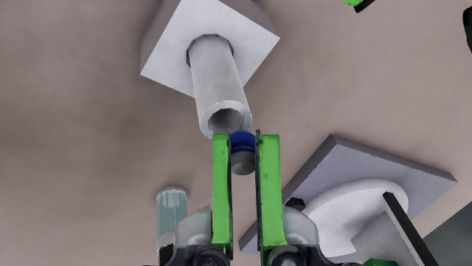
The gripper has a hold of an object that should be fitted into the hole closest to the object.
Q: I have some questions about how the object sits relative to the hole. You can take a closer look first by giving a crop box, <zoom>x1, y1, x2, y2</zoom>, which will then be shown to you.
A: <zoom>190, 50, 310, 170</zoom>
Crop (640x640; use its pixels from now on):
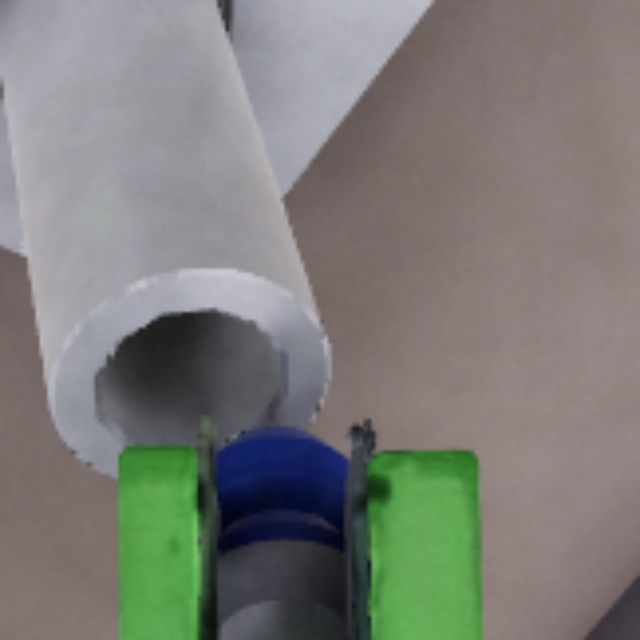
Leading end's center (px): (274, 463)
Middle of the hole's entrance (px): (191, 387)
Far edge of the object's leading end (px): (286, 507)
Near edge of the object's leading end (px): (262, 418)
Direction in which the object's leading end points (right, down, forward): [-0.03, -0.78, 0.62]
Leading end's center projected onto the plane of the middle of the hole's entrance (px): (269, 445)
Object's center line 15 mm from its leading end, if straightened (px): (312, 601)
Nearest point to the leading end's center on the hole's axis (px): (196, 405)
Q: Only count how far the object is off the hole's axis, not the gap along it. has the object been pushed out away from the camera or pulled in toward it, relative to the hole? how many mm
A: pushed out away from the camera, 8.0 mm
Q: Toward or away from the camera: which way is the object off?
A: Away from the camera
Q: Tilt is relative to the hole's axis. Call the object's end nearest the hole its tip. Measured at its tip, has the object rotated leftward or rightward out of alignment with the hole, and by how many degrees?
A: Rightward, 9.6°
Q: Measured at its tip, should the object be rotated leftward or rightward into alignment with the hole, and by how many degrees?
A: Leftward, 9.6°
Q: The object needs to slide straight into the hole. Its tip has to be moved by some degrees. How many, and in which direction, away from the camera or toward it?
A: 7.7 degrees, away from the camera.
